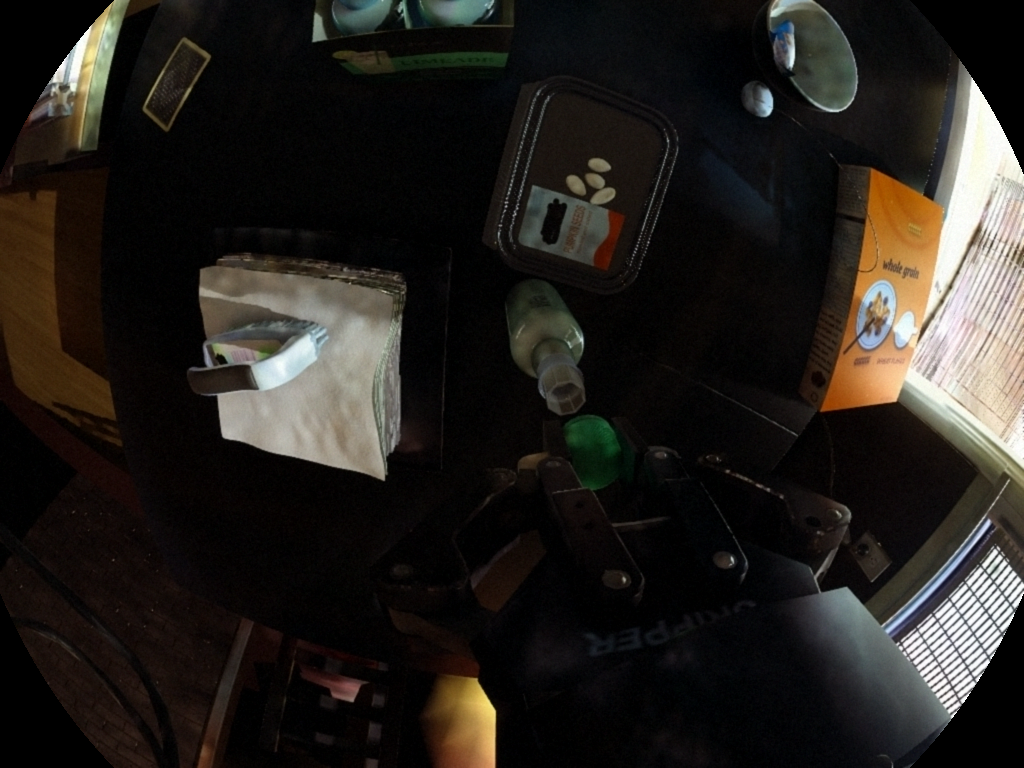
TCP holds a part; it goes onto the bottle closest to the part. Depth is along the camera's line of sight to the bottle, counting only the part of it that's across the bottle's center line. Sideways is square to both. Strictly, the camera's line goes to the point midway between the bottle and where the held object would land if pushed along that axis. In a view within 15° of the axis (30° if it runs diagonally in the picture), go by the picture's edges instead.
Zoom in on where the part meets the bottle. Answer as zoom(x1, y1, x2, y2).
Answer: zoom(510, 340, 670, 500)
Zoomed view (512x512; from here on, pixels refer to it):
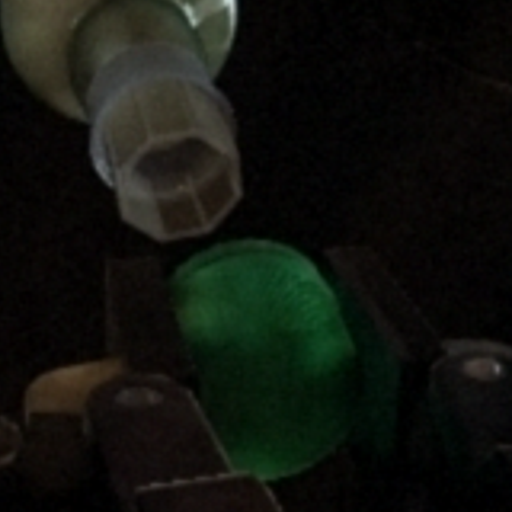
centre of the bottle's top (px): (180, 186)
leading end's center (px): (240, 316)
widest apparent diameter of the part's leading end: 180 px
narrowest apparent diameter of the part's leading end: 144 px
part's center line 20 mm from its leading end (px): (269, 405)
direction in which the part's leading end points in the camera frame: [-0.02, -0.44, 0.90]
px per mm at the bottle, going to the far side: 5.4
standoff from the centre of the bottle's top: 27 mm
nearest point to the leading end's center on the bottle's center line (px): (215, 289)
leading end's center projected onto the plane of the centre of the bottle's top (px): (202, 211)
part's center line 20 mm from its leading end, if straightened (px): (273, 411)
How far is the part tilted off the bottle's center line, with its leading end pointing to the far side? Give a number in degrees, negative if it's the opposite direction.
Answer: 3.4
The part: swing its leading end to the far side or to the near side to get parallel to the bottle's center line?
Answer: near side
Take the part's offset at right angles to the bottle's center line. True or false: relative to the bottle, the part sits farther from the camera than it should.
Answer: True
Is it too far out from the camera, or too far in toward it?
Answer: Too far out from the camera, 6 mm.
